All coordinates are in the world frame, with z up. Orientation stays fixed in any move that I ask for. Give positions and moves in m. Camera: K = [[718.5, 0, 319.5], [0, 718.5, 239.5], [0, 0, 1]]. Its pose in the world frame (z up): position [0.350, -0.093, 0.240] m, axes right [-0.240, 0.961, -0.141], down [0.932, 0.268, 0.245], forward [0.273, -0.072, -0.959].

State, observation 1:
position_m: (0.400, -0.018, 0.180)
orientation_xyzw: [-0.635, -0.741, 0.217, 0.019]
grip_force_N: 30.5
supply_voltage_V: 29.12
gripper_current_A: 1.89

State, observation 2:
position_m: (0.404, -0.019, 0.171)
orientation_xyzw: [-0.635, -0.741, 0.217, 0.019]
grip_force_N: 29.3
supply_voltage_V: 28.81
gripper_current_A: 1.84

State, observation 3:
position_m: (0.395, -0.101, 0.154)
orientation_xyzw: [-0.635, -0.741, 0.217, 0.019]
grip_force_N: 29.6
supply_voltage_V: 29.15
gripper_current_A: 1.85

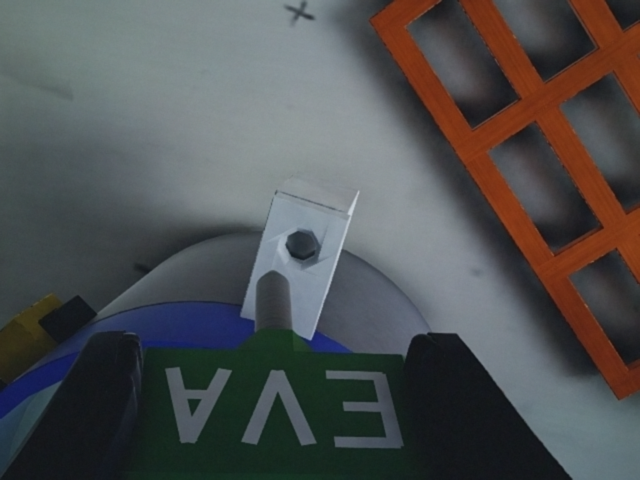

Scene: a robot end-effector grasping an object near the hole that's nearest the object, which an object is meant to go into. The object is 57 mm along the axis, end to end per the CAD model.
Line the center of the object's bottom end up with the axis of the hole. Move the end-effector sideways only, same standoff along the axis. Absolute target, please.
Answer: (0.400, -0.101, 0.154)
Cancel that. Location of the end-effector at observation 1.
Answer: (0.400, -0.018, 0.180)
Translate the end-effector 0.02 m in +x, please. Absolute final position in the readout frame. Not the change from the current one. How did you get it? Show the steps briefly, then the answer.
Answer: Now at (0.395, -0.101, 0.154)
Move by (0.020, 0.000, 0.000)
x: 0.395 + 0.020 = 0.415
y: -0.101 + 0.000 = -0.101
z: 0.154 + 0.000 = 0.154
So: (0.415, -0.101, 0.154)
